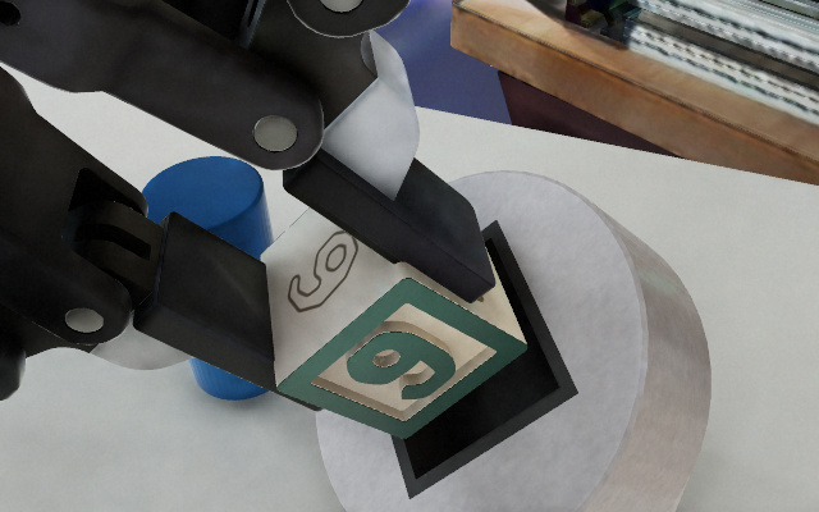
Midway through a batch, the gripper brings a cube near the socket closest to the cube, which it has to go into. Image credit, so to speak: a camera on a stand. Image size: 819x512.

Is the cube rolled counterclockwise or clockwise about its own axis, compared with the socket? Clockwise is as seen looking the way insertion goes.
counterclockwise
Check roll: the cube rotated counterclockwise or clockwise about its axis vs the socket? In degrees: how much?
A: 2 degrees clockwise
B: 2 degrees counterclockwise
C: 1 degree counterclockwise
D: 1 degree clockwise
B
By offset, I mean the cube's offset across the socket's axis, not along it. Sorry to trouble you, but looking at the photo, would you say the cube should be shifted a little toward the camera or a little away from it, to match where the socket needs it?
toward
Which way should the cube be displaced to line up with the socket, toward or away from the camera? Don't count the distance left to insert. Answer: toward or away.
toward
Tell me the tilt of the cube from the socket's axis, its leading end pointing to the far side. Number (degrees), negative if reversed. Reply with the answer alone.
-6
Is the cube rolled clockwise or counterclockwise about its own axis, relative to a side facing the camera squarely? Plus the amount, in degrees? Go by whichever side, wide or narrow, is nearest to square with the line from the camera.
clockwise, 33 degrees
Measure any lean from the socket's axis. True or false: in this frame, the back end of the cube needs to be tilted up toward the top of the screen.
False
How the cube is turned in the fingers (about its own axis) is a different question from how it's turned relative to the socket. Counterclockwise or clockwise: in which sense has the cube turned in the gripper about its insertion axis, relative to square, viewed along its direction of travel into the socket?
Counterclockwise
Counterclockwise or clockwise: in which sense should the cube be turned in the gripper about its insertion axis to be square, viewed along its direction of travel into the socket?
Clockwise
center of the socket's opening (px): (454,355)
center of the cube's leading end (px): (443,330)
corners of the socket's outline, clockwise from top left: (370,330), (491,237), (559,387), (415,479)
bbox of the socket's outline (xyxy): [370, 237, 559, 479]
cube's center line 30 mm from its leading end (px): (323,265)
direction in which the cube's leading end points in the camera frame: [0.68, 0.41, 0.62]
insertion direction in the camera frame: [0.64, 0.31, 0.70]
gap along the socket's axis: 3.9 mm
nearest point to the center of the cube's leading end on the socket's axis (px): (441,350)
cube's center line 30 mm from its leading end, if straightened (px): (328,283)
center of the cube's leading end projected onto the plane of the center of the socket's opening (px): (456,335)
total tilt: 8 degrees
